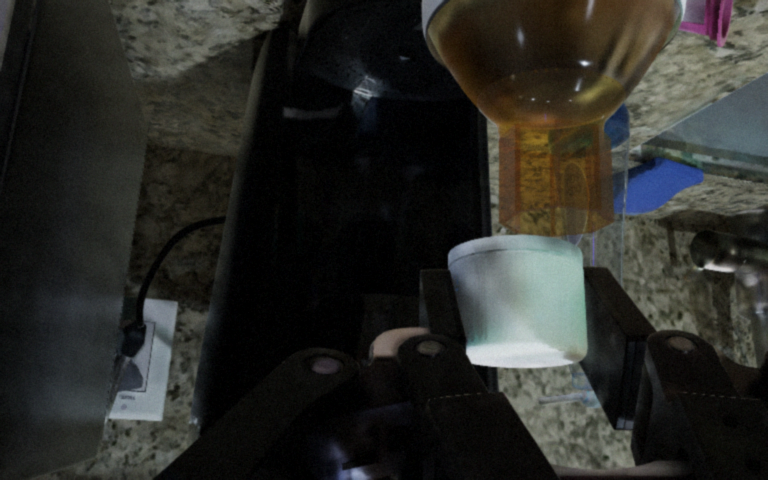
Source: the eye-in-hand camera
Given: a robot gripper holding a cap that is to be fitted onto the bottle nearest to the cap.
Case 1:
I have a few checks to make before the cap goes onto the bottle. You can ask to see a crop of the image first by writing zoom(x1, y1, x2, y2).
zoom(340, 100, 720, 480)
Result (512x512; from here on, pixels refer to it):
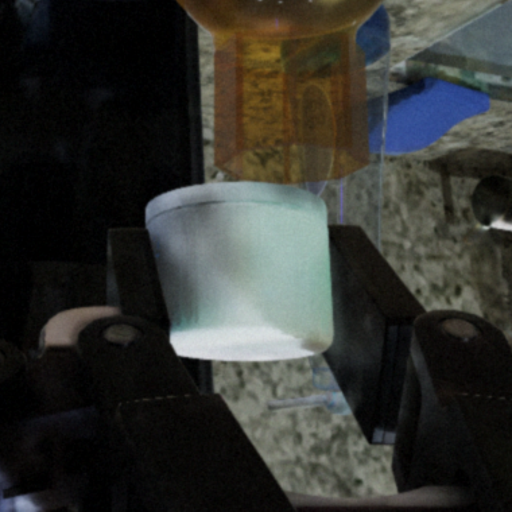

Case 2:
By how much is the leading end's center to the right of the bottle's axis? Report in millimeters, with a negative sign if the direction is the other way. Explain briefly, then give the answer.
Leading end at (233, 209), bottle at (290, 164)
Gap along the axis ≈ 8.2 mm
Pushed straight on, it lands at (233, 165)
Its miss has a component of 56.6 px to the left
Scale that way ≈ 5.7 px/mm
Offset = 56.6 / 5.7 = 9.9 mm
=> -9.9

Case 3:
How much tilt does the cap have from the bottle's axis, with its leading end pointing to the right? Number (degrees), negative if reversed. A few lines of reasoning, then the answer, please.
Leading end at (233, 209)
20 mm back along its center line: (235, 320)
If it were straight, that would be at (234, 322)
The difference has a component of 1.7 px to the right
At about 5.91 px/mm, that's 1.7 / 5.91 = 0.3 mm
Its rear end leans asin(0.3 / 20) = 1° that way, so its leading end points to the left
=> -1

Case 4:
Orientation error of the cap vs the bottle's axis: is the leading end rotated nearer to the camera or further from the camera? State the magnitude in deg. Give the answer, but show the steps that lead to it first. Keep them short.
Leading end at (233, 209)
20 mm back along its center line: (235, 320)
If it were straight, that would be at (234, 322)
The difference has a component of 1.1 px nearer to the camera
At about 0.72 px/mm, that's 1.1 / 0.72 = 1.5 mm
Its rear end leans asin(1.5 / 20) = 4° that way, so its leading end points further from the camera
=> 4° further
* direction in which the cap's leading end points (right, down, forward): [0.05, -0.94, 0.33]
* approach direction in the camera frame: [0.05, -0.97, 0.25]
